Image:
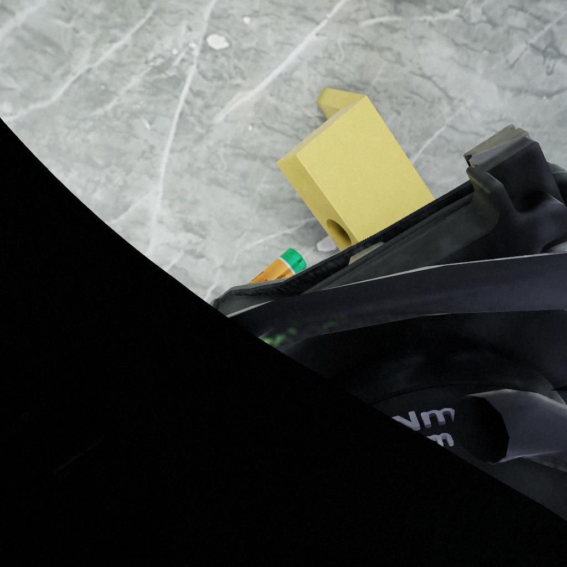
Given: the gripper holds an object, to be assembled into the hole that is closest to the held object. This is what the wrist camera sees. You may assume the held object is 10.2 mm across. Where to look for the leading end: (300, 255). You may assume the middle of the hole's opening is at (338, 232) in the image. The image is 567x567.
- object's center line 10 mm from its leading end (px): (281, 272)
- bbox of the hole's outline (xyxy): [326, 219, 351, 246]
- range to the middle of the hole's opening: 21.0 cm
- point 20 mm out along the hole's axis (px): (300, 266)
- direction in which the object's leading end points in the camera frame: [0.74, -0.64, 0.20]
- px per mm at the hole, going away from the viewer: 0.9
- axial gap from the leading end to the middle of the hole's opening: 16.3 mm
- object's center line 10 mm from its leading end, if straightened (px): (281, 272)
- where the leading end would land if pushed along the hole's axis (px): (331, 228)
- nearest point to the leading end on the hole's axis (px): (307, 260)

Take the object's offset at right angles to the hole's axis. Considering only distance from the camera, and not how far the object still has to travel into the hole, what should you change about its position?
Move it closer to the camera
